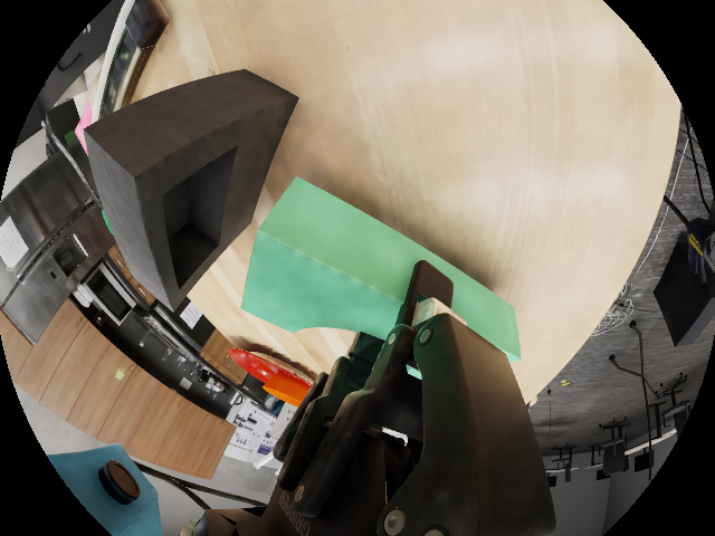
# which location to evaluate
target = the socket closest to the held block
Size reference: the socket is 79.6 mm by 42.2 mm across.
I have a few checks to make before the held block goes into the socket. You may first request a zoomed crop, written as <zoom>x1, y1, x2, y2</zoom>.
<zoom>100, 110, 430, 440</zoom>
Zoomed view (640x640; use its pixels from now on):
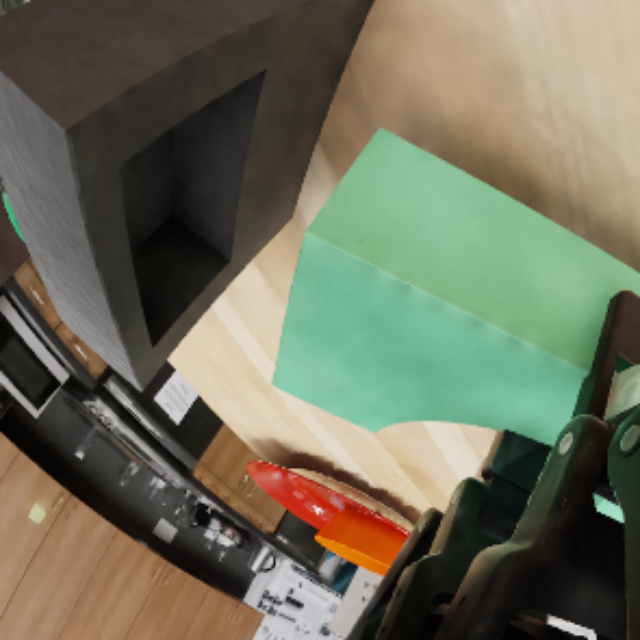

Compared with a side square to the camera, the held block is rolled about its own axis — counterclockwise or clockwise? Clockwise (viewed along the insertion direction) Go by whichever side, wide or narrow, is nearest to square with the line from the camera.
clockwise

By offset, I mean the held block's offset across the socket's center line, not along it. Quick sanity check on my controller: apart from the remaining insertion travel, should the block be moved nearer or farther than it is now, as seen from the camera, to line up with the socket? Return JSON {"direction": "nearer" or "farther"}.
{"direction": "nearer"}

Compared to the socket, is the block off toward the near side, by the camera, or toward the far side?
Toward the far side, 4.6 mm.

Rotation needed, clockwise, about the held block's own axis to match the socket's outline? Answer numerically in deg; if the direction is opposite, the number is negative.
-0.6

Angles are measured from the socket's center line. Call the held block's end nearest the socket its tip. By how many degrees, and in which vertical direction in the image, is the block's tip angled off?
8.1° down

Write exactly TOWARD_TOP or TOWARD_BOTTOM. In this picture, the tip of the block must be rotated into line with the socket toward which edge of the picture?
TOWARD_TOP

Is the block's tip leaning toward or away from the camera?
It's leaning toward the camera.

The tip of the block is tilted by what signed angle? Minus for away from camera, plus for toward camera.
+2.2°
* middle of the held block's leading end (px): (312, 273)
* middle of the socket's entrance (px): (191, 228)
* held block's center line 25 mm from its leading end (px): (397, 315)
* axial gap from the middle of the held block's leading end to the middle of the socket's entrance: 33.1 mm
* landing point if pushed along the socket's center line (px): (216, 204)
